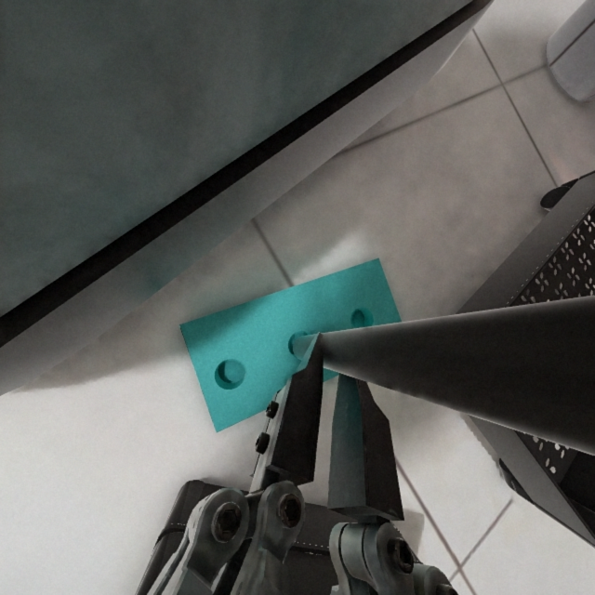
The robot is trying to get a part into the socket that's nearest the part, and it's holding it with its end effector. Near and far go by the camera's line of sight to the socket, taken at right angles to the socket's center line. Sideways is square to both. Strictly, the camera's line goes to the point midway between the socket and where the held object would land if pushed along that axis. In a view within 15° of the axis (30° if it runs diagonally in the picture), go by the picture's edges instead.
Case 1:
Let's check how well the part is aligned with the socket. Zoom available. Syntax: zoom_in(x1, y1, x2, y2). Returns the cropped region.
zoom_in(260, 320, 360, 420)
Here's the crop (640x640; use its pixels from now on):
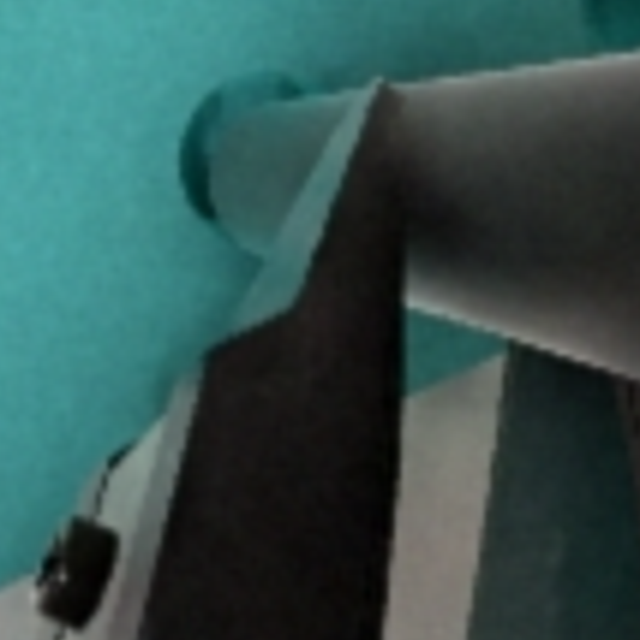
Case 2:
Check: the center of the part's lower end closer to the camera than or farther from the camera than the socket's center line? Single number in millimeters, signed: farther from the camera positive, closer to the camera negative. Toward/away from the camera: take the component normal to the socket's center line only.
0.9
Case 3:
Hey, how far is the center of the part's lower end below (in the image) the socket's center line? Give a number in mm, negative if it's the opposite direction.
1.0
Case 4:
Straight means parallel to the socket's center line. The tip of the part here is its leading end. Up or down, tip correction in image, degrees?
Up 6.9°
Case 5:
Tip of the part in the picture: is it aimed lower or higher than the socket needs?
lower
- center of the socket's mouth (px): (266, 158)
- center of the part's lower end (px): (284, 180)
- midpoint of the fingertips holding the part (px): (468, 142)
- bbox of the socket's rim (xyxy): [178, 69, 351, 249]
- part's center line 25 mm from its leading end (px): (349, 185)
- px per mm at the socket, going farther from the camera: 7.7
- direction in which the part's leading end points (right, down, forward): [-0.23, 0.22, 0.95]
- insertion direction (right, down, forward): [-0.21, 0.09, 0.97]
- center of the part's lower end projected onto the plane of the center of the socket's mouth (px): (268, 169)
